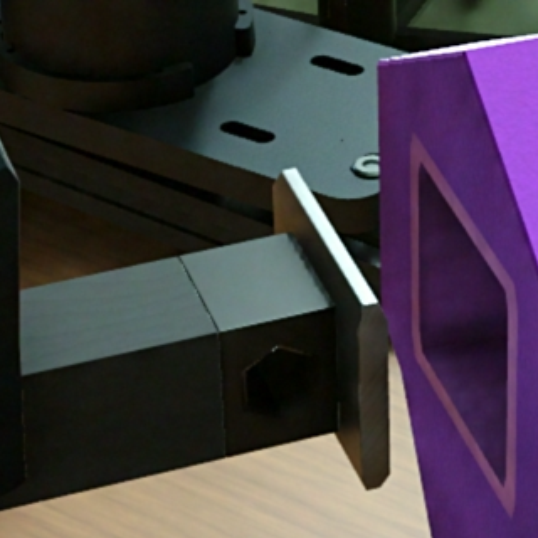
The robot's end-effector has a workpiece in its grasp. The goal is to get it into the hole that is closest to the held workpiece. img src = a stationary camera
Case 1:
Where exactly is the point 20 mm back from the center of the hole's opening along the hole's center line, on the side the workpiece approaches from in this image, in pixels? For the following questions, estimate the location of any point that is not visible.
(363, 342)

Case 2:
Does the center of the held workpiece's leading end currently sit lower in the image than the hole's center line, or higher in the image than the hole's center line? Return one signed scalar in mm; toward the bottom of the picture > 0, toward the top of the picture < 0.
-3.9

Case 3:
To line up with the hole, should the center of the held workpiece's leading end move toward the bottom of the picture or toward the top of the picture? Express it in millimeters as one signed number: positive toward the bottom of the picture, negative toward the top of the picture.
3.9

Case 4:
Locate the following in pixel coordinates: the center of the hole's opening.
(461, 322)

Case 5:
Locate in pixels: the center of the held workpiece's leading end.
(345, 324)

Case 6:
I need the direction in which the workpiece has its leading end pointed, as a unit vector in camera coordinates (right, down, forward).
[0.94, -0.21, 0.27]

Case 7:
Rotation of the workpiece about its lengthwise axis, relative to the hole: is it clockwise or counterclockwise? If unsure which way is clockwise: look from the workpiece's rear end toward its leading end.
clockwise

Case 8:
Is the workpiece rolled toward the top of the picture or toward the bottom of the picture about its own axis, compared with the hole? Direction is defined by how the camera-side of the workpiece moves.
down

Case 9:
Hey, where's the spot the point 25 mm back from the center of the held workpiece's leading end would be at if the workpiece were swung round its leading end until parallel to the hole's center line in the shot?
(219, 349)

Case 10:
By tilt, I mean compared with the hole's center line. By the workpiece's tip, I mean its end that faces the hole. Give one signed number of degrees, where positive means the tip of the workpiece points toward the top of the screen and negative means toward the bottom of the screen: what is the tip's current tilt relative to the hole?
1.6

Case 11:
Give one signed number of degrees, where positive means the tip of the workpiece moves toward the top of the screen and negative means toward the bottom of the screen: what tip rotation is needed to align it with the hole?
-1.6

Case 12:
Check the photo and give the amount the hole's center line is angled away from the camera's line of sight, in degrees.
74.1

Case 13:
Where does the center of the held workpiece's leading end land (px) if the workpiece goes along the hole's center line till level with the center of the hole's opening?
(456, 303)

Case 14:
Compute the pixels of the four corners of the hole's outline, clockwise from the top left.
(417, 157), (508, 295), (506, 493), (419, 347)

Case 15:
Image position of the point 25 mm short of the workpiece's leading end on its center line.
(221, 352)
